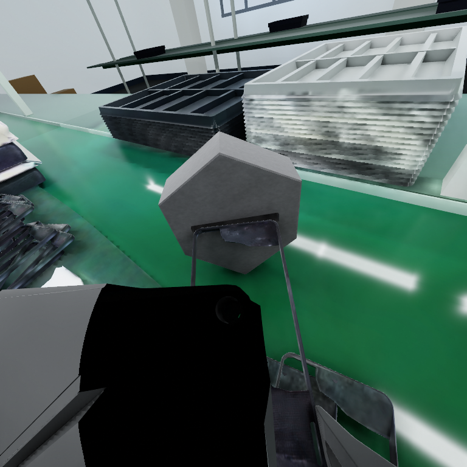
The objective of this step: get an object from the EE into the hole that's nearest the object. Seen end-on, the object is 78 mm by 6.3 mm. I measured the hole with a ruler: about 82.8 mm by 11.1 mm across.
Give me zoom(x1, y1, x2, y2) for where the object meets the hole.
zoom(150, 170, 300, 320)
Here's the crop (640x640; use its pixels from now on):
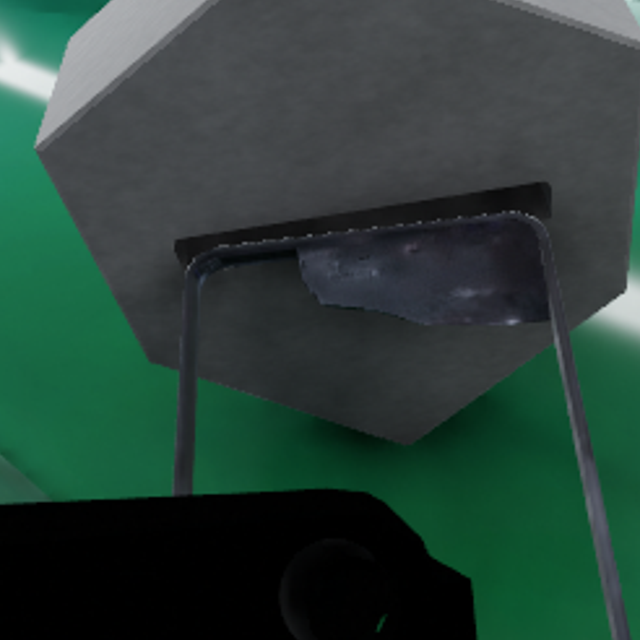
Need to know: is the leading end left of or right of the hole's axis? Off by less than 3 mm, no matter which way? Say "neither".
neither
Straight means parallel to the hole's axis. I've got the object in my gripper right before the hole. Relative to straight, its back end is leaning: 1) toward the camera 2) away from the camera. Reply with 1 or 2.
2
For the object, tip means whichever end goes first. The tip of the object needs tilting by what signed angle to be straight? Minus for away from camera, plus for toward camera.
-13°
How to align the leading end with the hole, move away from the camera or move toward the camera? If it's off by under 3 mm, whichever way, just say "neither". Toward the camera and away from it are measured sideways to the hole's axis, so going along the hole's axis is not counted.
neither
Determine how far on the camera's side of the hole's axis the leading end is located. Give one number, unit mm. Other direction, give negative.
0
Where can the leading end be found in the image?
(362,235)
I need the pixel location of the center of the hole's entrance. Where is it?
(361,229)
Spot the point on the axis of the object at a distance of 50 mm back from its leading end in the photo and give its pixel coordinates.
(378,456)
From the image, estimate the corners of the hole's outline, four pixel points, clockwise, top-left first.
(169,240), (551,180), (551,218), (185,274)
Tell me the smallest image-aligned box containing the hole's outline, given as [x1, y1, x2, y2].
[169, 180, 551, 274]
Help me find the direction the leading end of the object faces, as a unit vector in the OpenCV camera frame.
[-0.06, -0.85, 0.52]
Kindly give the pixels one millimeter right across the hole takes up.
4.6
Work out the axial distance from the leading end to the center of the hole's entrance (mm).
2 mm
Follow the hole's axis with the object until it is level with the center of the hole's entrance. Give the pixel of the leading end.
(362,230)
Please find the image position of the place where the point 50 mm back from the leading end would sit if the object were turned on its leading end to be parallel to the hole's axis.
(380,428)
